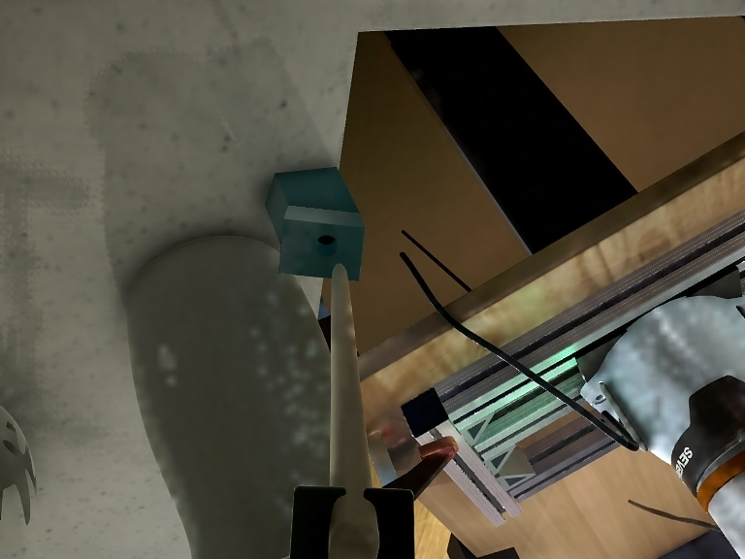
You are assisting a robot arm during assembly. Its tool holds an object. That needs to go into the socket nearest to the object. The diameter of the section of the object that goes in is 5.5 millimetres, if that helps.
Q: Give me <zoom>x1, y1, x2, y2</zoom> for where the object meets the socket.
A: <zoom>300, 220, 400, 320</zoom>
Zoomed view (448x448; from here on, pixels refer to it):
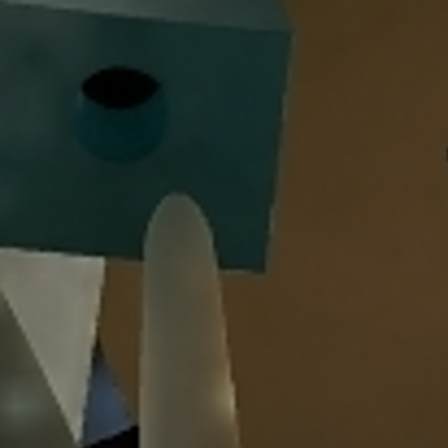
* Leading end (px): (177,208)
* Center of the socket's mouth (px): (120,115)
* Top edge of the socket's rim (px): (119,66)
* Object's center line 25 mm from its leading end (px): (180,264)
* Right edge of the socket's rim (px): (169,115)
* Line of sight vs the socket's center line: 9 degrees
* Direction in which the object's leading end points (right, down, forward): [-0.05, -0.18, 0.98]
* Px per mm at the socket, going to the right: 12.3

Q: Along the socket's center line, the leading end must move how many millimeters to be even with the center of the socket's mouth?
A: Can't tell exactly from nearly end-on: probably 0 to 16 mm. A look from the side would settle it.
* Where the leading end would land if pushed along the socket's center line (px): (176,203)

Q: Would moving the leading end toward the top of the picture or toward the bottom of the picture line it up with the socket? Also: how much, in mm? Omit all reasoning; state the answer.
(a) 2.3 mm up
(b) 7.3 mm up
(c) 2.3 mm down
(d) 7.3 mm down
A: b

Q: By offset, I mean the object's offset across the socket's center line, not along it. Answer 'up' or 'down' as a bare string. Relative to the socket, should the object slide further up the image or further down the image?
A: up

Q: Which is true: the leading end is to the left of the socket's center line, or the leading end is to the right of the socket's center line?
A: Right

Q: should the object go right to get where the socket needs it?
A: no
